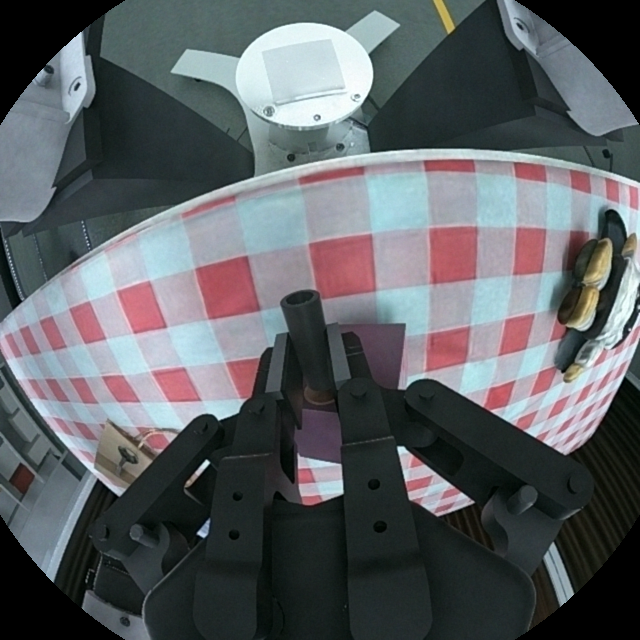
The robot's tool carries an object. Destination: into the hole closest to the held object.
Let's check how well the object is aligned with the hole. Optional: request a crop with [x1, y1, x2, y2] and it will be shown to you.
[240, 230, 440, 430]
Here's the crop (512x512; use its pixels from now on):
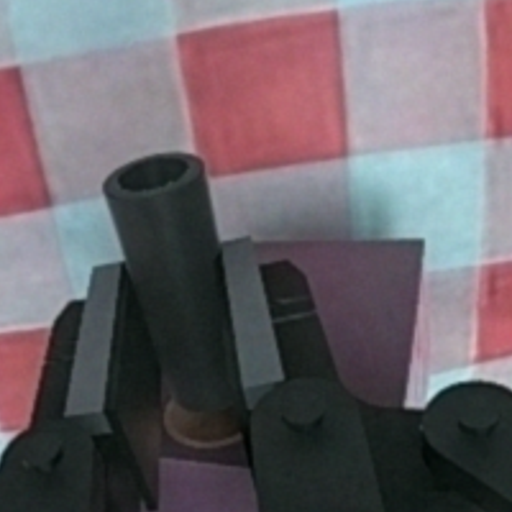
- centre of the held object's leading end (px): (208, 389)
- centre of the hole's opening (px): (215, 409)
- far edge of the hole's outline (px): (207, 381)
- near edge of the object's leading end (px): (215, 414)
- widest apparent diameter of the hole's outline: 91 px
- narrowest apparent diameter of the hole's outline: 60 px
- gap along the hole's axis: 5.4 mm
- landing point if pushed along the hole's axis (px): (214, 409)
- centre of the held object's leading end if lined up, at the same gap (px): (209, 388)
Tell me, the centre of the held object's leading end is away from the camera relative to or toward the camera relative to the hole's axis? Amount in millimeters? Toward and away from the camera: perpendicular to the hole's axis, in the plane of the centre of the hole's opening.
toward, 0.1 mm
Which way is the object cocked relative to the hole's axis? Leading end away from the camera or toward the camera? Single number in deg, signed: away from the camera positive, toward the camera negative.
3
